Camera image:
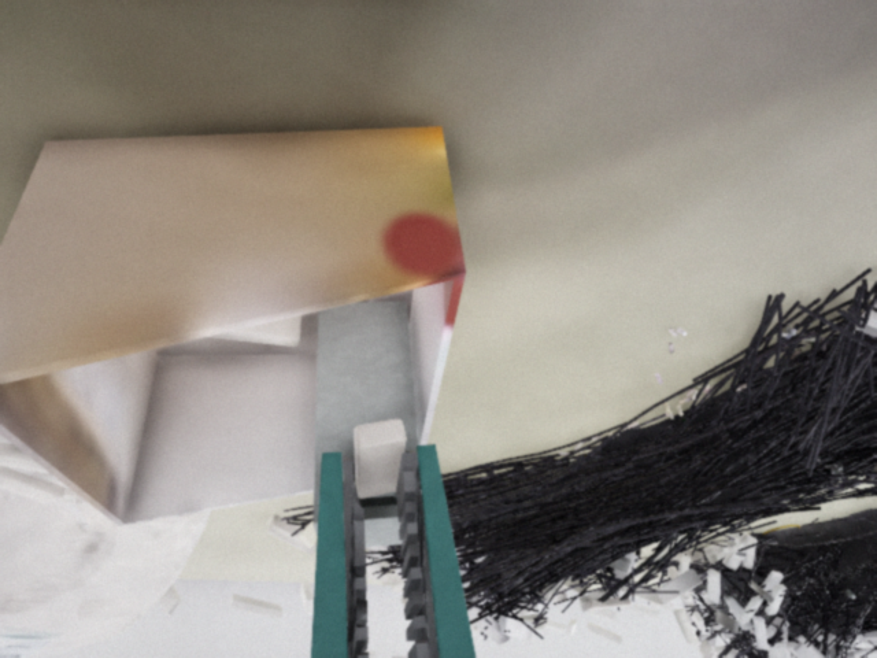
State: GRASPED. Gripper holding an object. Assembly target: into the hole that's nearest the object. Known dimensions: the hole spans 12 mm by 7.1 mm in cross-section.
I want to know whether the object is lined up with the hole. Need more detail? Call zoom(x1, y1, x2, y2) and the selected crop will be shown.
zoom(310, 400, 450, 540)
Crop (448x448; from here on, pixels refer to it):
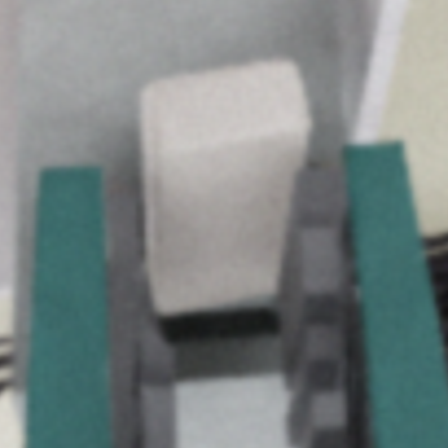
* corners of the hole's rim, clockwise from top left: x=138, y=256, x=286, y=247, x=292, y=334, x=139, y=344
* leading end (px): x=215, y=272
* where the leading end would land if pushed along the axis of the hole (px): x=215, y=275

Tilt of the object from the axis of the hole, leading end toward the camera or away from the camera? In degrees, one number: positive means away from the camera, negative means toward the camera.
-0.7
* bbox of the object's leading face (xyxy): [144, 226, 287, 320]

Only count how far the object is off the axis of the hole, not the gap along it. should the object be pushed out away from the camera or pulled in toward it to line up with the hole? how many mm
pulled in toward the camera, 1.6 mm

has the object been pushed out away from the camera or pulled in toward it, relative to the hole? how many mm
pushed out away from the camera, 1.6 mm
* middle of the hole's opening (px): x=214, y=295

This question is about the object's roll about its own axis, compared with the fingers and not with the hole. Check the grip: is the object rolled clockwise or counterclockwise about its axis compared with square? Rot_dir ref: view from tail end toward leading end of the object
counterclockwise
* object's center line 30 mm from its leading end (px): x=226, y=117

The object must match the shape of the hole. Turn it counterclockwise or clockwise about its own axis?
clockwise

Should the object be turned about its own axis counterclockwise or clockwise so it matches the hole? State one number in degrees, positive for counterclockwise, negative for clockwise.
-8.6

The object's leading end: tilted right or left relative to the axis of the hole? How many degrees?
left, 1.0°
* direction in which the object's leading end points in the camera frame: [-0.11, 0.57, 0.82]
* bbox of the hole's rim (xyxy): [138, 247, 292, 344]

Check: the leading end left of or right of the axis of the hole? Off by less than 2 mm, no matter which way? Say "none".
none
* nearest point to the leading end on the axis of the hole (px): x=214, y=292
